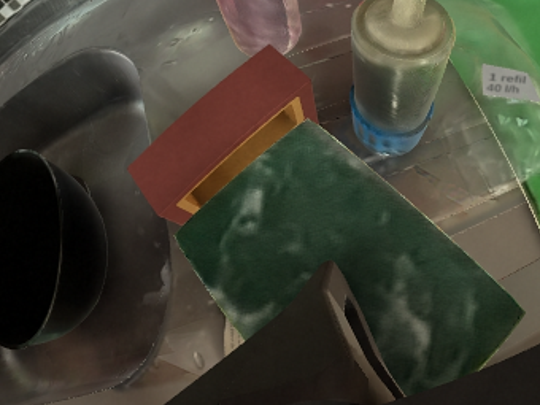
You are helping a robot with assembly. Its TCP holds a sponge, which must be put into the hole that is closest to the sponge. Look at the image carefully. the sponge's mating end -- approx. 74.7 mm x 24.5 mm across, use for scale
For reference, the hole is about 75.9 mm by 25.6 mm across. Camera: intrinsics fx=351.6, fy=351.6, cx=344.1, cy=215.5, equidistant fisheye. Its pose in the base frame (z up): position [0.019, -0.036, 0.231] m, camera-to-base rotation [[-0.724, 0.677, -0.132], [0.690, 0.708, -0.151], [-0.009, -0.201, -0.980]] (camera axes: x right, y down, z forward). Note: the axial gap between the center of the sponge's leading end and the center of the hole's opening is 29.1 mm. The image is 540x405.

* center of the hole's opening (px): (243, 158)
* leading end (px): (248, 185)
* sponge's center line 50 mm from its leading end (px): (323, 268)
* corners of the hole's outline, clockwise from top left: (183, 199), (291, 102), (297, 124), (202, 209)
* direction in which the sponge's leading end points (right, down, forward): [-0.67, -0.65, 0.36]
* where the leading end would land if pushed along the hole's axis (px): (211, 142)
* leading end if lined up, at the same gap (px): (277, 194)

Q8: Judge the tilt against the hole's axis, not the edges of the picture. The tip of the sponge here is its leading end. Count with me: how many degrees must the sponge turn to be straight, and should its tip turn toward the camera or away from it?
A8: 13 degrees, toward the camera.

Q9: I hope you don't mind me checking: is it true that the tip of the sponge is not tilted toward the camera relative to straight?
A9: Yes

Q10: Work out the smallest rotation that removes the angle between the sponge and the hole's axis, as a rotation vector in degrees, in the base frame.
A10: [-13, 0, 0]

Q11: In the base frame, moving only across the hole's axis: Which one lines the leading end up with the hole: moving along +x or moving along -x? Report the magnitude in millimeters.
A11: -x, 7.6 mm

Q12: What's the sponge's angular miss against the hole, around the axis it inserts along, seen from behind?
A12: 2 degrees clockwise

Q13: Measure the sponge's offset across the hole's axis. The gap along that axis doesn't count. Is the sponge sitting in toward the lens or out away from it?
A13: in

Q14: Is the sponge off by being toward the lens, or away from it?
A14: Toward the lens, 35.0 mm.

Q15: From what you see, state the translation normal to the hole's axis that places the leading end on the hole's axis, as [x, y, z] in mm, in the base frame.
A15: [-7.6, 0.0, -34.9]
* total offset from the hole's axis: 35.8 mm
